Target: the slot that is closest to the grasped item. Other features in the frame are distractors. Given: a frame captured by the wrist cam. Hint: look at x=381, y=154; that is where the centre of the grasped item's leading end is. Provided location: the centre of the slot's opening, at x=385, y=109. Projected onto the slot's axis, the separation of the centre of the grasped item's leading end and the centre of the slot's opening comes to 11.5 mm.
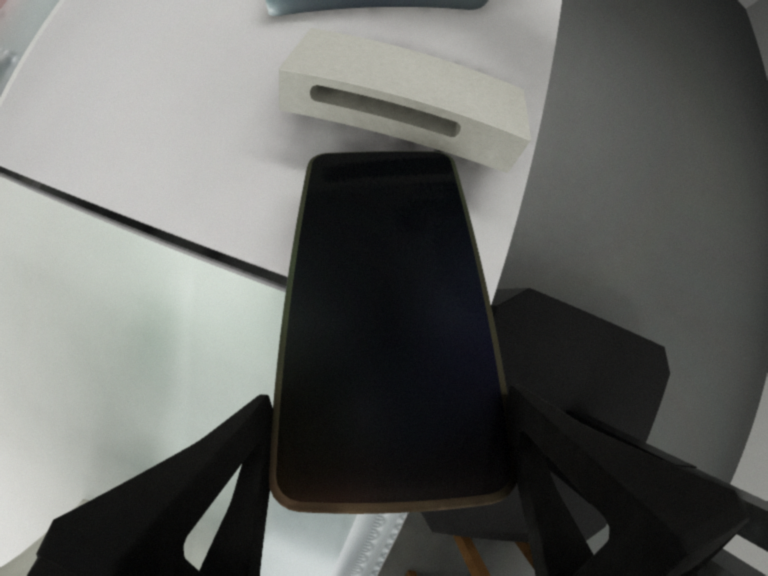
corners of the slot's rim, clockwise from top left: x=310, y=83, x=463, y=124, x=456, y=138, x=309, y=99
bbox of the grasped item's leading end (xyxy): [317, 150, 444, 161]
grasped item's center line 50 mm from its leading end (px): x=384, y=220
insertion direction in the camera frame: [0.18, -0.89, 0.42]
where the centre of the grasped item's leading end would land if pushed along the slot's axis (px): x=385, y=141

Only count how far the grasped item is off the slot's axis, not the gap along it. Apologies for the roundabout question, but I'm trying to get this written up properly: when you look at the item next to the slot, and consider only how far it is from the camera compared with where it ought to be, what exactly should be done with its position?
Move it closer to the camera

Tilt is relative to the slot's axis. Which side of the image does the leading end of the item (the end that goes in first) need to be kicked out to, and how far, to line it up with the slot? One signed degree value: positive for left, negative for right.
-10°

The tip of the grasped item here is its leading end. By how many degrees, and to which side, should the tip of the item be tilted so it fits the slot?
10° to the right

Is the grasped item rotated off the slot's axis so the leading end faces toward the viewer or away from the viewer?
away

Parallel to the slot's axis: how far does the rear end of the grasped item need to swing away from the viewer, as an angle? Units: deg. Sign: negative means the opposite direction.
+11

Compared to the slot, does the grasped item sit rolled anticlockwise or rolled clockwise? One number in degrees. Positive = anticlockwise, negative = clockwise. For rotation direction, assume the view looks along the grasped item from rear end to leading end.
+12
